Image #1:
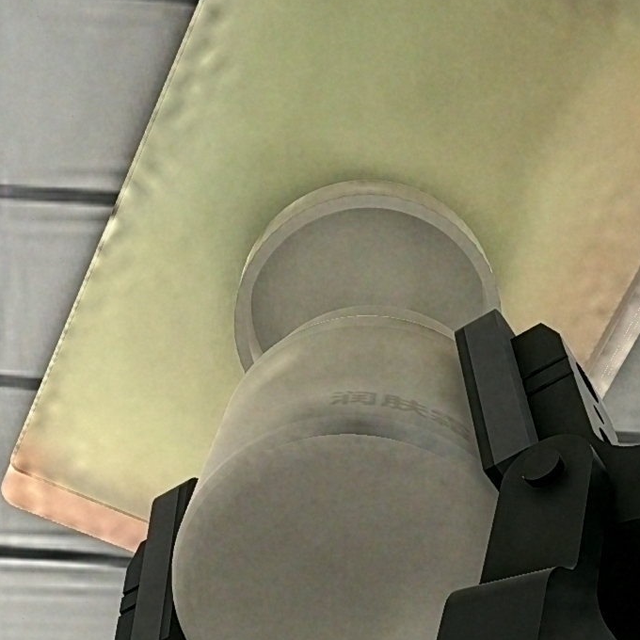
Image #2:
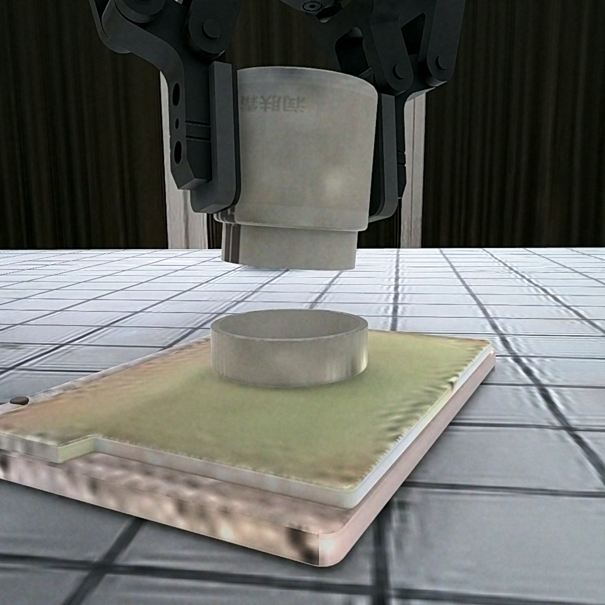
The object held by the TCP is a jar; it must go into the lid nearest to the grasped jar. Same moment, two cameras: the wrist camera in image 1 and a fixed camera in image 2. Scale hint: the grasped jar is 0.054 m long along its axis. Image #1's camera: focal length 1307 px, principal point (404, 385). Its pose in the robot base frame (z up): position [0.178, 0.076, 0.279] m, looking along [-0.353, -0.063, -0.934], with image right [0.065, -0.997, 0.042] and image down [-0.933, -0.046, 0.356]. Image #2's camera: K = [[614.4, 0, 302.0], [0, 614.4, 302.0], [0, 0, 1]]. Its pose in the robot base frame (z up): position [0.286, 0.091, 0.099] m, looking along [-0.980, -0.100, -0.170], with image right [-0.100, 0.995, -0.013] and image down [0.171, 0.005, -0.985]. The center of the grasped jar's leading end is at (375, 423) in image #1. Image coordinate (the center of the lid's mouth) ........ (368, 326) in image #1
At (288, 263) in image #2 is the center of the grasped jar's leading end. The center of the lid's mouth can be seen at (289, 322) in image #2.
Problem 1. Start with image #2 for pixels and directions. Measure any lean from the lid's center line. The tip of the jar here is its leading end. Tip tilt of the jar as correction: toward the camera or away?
As correction, the tip should be tilted 2° away from the camera.

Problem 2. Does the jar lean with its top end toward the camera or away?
away

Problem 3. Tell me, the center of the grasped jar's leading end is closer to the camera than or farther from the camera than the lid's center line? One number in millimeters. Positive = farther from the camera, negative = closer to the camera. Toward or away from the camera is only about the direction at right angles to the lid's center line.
+11.5

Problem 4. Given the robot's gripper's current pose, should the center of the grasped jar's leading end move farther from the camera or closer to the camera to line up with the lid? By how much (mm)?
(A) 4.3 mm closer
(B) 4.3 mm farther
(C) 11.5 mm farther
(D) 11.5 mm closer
D

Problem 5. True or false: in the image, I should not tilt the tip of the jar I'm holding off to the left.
True

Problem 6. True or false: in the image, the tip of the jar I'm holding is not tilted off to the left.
False
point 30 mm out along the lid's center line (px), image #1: (371, 388)
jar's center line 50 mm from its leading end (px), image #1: (354, 582)
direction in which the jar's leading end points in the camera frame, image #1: [0.03, -0.39, 0.92]
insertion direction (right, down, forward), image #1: [-0.04, -0.36, 0.93]
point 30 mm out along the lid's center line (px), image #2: (287, 221)
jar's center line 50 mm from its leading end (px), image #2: (298, 97)
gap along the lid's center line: 16.6 mm
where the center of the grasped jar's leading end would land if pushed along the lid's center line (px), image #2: (289, 315)
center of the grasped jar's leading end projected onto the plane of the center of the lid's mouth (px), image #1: (373, 388)

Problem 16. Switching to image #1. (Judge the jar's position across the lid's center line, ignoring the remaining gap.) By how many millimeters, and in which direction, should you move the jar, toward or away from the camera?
11.5 mm toward the camera
